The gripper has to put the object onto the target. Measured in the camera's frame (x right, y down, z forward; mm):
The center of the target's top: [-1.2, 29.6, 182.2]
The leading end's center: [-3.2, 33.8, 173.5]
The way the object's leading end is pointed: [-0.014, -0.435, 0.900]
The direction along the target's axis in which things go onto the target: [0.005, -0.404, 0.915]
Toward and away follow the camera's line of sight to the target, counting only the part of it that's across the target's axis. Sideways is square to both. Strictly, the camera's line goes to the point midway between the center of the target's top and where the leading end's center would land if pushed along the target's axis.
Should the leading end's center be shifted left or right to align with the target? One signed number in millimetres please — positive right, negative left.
+1.9

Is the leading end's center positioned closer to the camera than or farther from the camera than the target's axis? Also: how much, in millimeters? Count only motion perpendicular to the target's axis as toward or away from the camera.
0.4 mm farther

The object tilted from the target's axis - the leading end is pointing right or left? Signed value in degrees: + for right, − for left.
-1

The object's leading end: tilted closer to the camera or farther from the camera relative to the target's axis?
closer
